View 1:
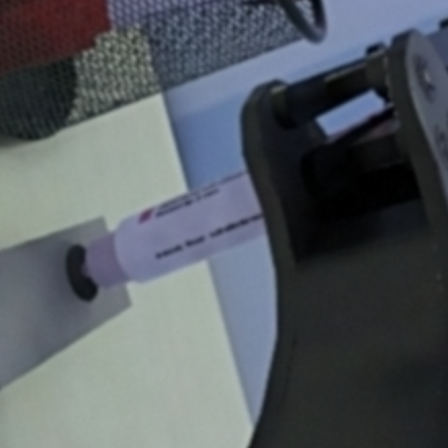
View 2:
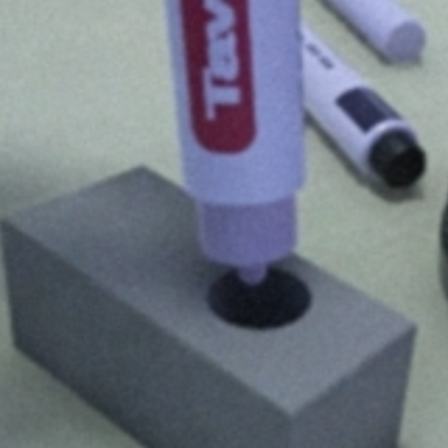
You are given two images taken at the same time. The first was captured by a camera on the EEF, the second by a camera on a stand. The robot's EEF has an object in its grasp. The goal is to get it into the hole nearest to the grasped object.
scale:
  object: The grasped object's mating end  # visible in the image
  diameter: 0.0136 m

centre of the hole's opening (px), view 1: (82, 272)
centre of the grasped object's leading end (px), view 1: (83, 271)
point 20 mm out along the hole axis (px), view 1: (153, 245)
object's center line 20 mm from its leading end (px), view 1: (148, 244)
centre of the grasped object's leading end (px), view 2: (253, 282)
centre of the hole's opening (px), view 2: (259, 296)
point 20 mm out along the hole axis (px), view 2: (266, 180)
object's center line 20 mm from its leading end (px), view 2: (244, 157)
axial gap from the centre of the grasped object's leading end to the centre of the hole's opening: 1.4 mm
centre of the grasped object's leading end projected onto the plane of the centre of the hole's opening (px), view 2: (252, 290)
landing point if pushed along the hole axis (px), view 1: (78, 273)

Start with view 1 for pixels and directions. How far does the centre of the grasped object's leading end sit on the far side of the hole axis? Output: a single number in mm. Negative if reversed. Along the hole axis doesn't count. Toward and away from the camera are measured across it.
-1.9

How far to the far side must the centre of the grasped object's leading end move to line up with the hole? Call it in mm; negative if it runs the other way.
1.9

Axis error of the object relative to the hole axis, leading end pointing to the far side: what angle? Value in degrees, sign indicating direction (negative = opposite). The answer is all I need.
9

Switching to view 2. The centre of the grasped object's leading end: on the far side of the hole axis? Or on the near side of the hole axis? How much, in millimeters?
1.5 mm to the far side

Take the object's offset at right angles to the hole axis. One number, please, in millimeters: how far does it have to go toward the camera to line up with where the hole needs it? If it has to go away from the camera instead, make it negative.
+1.5 mm
